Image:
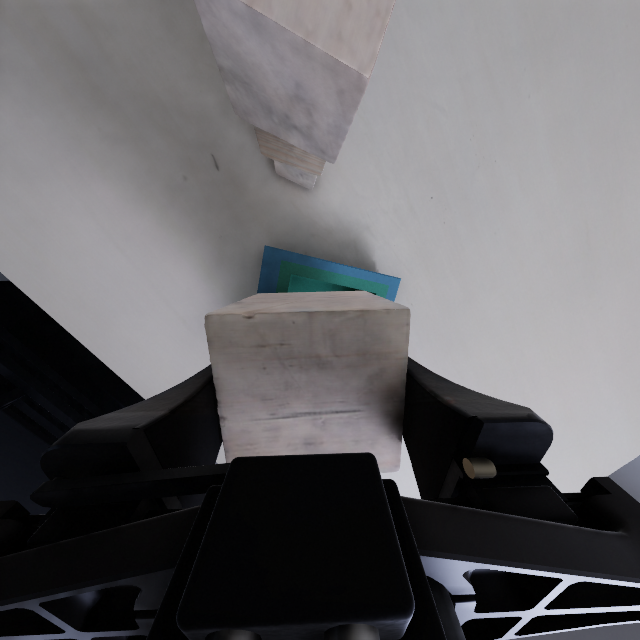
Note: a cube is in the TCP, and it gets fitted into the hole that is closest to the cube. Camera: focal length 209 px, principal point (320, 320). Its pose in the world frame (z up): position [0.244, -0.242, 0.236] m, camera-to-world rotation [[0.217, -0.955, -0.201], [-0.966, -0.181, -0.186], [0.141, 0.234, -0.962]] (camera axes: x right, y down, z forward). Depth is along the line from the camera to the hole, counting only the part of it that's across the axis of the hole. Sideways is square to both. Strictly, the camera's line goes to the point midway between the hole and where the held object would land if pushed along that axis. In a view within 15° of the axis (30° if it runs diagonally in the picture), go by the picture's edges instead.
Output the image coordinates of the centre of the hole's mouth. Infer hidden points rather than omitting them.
(325, 326)

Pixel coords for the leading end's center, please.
(313, 341)

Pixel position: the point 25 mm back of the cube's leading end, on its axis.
(313, 353)

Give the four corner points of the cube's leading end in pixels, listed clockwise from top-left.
(258, 293), (364, 290), (362, 384), (266, 387)

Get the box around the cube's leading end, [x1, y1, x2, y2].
[258, 290, 364, 387]

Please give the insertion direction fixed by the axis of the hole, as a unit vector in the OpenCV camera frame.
[-0.14, -0.23, 0.96]

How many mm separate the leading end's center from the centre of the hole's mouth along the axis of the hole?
Hard to tell from this far: roughly 22 to 43 mm. A closer look would settle it.

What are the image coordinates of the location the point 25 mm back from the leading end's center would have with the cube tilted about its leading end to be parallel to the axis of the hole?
(317, 353)

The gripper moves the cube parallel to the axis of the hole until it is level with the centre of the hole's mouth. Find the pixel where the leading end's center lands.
(309, 329)

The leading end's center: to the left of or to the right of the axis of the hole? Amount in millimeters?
15.3 mm left

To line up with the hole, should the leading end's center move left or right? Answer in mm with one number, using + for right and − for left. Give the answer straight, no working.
15.3

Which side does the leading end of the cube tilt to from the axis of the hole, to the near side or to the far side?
far side

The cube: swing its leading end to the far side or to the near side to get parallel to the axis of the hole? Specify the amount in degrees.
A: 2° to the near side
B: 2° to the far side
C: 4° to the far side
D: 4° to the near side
D

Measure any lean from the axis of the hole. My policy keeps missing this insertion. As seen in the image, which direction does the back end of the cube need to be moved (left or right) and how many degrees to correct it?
Right, 6 degrees

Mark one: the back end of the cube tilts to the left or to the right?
left

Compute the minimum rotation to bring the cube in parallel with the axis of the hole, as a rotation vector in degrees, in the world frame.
[7, 1, 0]

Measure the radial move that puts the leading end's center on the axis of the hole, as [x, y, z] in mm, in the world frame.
[6.4, -14.3, 0.0]

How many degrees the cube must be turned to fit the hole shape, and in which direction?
14° clockwise

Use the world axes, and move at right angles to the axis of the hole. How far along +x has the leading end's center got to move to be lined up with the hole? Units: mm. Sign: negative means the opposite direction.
6.4

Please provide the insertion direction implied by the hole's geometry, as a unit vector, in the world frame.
[0.00, 0.00, -1.00]

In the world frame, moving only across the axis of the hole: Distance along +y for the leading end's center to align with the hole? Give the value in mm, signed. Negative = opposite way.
-14.3
